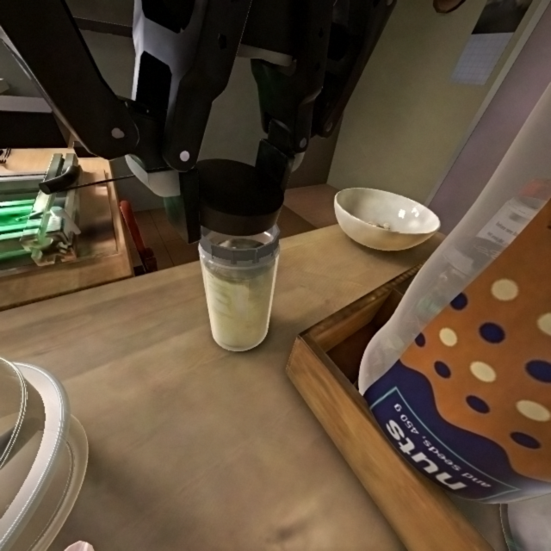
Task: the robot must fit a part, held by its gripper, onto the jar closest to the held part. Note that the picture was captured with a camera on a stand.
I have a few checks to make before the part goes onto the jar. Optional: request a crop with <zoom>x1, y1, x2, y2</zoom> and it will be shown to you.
<zoom>180, 150, 340, 310</zoom>
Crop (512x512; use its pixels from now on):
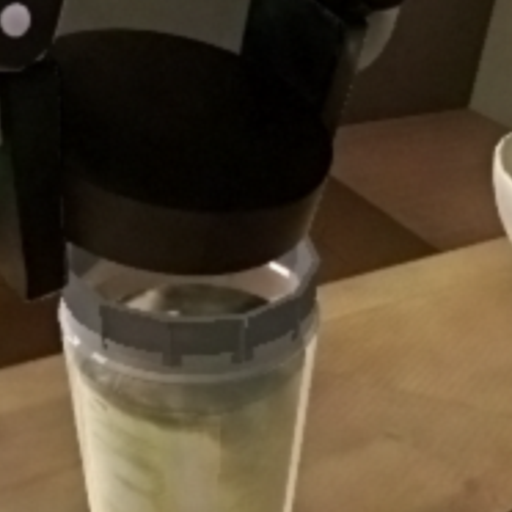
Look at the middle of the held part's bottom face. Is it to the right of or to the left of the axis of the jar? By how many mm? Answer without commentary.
left, 4 mm
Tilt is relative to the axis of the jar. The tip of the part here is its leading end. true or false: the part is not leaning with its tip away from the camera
false
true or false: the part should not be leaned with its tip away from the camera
true
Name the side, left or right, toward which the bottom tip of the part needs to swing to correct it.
right
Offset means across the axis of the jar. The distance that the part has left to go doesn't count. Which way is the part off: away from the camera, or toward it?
away
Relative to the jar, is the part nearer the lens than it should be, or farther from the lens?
Farther
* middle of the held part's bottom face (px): (169, 176)
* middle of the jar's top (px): (193, 247)
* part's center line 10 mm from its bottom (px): (176, 125)
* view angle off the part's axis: 54.4°
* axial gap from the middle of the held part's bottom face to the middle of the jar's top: 11 mm
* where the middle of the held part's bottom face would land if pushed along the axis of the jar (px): (170, 233)
